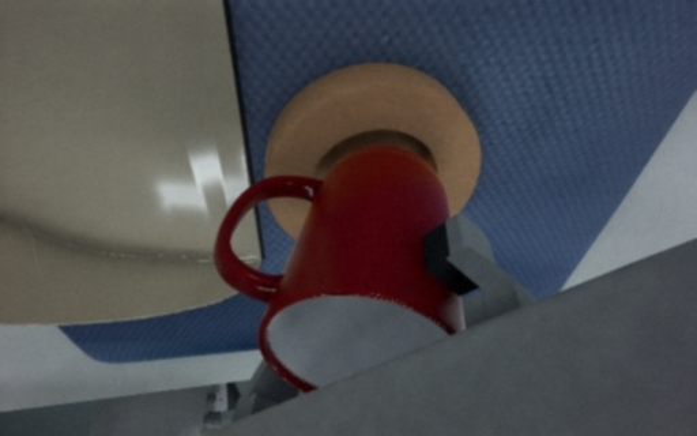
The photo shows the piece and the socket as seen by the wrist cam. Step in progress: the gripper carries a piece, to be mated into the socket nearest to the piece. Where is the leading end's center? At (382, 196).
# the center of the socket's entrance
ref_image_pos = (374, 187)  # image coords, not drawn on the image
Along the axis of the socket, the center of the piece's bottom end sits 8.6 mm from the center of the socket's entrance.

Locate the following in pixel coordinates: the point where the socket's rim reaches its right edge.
(437, 168)

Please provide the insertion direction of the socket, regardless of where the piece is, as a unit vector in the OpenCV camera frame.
[-0.12, -0.67, 0.73]

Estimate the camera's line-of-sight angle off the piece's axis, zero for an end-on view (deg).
35

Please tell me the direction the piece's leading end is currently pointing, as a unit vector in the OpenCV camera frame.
[0.15, -0.62, 0.77]

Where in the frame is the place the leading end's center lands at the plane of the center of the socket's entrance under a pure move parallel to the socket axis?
(379, 186)

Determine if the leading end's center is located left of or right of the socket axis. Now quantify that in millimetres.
2.8 mm right

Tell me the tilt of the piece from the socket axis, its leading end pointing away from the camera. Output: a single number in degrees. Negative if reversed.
9

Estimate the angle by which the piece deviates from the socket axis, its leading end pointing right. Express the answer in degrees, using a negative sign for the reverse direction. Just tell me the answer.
14

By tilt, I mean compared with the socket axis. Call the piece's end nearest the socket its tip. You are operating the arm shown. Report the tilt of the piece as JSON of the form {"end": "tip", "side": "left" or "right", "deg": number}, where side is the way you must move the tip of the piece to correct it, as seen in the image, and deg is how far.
{"end": "tip", "side": "left", "deg": 14}
